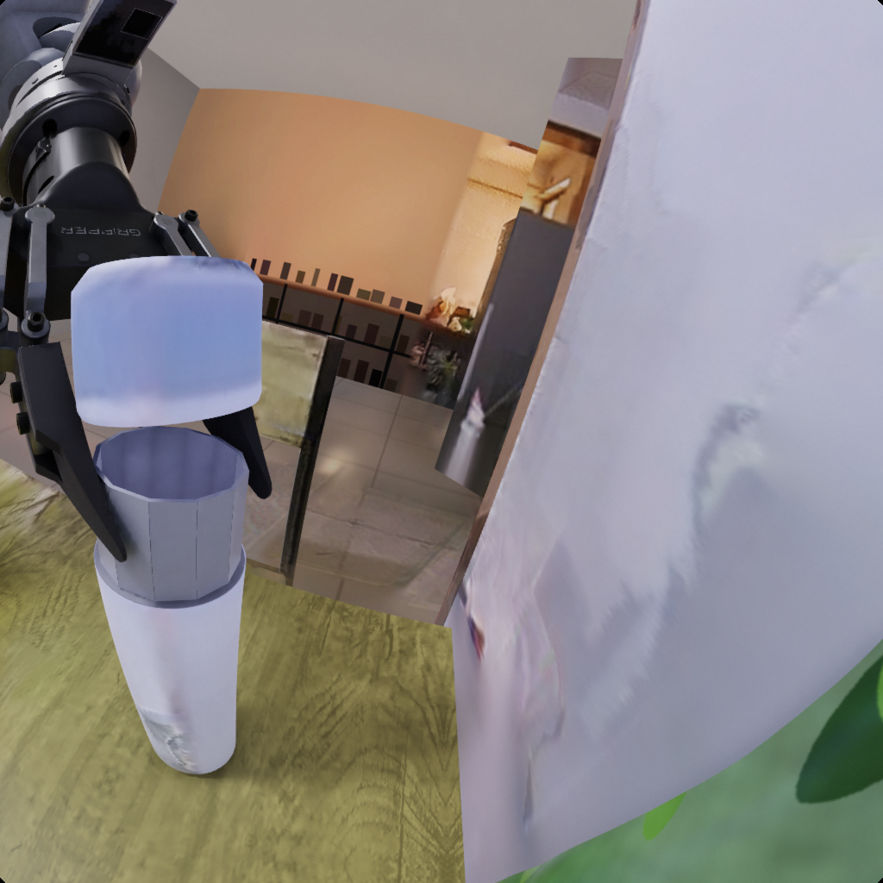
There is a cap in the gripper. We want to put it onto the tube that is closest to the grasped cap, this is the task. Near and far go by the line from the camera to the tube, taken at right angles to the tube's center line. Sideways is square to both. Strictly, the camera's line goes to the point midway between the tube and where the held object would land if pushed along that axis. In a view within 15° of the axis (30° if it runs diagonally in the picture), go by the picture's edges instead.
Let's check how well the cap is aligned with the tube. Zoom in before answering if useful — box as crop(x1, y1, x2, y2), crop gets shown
crop(0, 250, 340, 590)
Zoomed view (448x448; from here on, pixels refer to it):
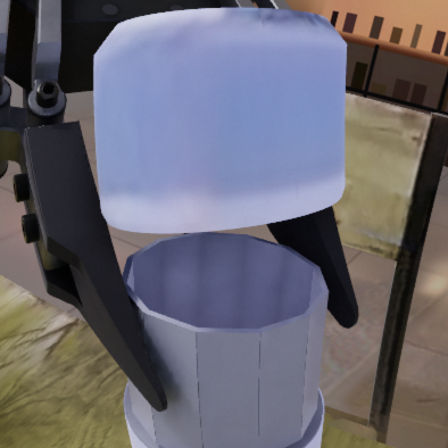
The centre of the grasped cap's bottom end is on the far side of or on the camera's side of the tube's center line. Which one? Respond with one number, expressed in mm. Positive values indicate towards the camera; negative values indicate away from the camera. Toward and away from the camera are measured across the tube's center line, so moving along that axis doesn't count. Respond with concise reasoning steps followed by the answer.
Bottom at [223, 201], tube at [224, 274]
Gap along the axis ≈ 15.3 mm
Pushed straight on, it lands at [218, 270]
Its miss has a component of 3.7 px away from the camera
Scale that way ≈ 2.15 px/mm
Offset = 3.7 / 2.15 = 1.7 mm
Answer: -1.7
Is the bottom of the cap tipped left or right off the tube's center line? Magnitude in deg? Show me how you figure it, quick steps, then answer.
Bottom at [223, 201]
30 mm back along its center line: [220, 48]
If it were straight, that would be at [246, 50]
The difference has a component of 26.2 px left
At about 4.93 px/mm, that's 26.2 / 4.93 = 5.3 mm
Its top leans asin(5.3 / 30) = 10° that way, so its bottom points right
Answer: 10° right
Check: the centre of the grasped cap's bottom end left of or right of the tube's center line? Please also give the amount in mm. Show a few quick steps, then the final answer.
Bottom at [223, 201], tube at [224, 274]
Gap along the axis ≈ 15.3 mm
Pushed straight on, it lands at [218, 270]
Its miss has a component of 6.5 px left
Scale that way ≈ 4.52 px/mm
Offset = 6.5 / 4.52 = 1.4 mm
Answer: 1.4 mm left
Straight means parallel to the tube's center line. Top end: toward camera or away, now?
away
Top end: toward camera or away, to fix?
toward
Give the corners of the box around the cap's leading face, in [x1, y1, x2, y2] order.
[104, 179, 344, 234]
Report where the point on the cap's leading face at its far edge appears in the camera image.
[228, 181]
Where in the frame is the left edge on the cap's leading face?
[106, 213]
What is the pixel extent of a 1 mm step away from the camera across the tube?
2.2
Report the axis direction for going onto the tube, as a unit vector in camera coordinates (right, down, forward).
[-0.30, 0.91, 0.30]
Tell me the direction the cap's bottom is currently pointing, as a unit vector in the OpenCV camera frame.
[-0.07, 0.96, 0.28]
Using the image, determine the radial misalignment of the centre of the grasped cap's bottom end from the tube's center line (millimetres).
2.2
